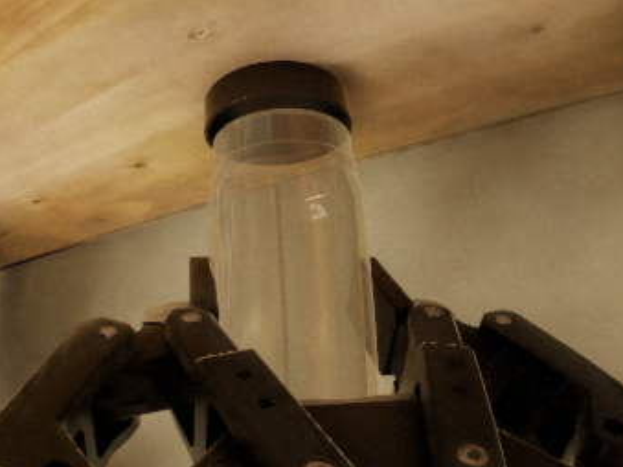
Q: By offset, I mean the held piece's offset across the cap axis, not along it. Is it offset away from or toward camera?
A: Toward
